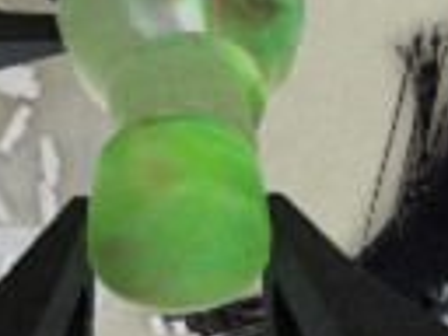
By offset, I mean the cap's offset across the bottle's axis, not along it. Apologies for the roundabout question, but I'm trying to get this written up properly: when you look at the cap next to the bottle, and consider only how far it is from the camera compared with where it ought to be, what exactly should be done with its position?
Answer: Move it closer to the camera
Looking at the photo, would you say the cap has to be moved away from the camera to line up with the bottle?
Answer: No
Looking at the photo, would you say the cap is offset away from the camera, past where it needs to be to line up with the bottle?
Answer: Yes
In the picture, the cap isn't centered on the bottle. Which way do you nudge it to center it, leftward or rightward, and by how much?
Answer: Rightward, 3 mm
